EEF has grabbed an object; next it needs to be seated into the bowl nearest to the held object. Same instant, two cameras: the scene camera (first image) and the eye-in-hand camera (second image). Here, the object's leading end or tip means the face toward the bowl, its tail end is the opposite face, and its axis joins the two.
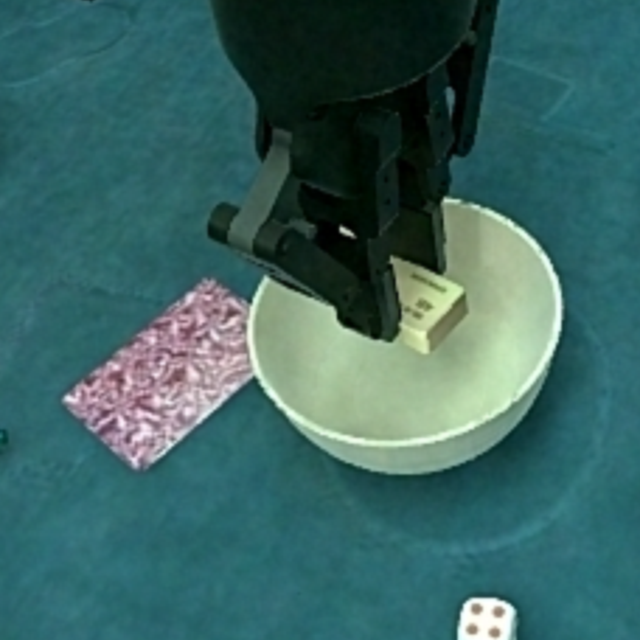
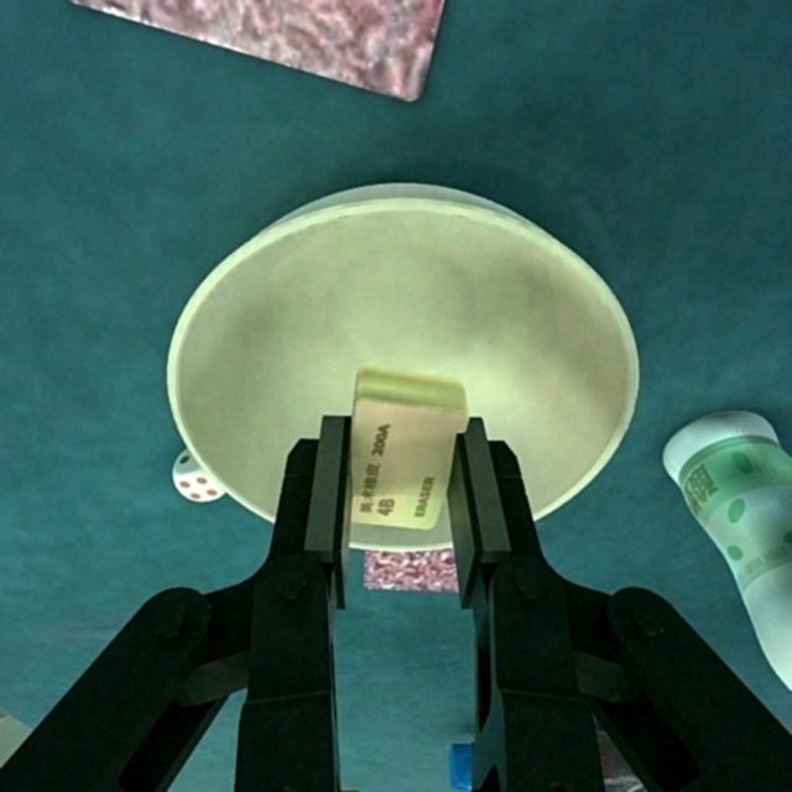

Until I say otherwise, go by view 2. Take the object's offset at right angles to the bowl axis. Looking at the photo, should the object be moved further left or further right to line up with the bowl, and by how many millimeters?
Further right, 0.8 mm
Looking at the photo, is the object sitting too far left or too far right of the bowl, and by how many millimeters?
Too far left, 0.8 mm
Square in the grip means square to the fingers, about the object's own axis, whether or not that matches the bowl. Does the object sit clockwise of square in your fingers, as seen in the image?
Yes
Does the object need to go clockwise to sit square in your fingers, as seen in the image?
No
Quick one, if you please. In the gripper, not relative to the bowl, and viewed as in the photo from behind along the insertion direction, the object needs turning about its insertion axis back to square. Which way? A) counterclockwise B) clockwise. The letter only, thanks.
A
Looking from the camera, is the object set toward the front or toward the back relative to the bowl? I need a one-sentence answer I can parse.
It is set toward the back.
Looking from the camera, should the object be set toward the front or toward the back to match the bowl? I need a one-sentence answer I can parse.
It should be set toward the front.
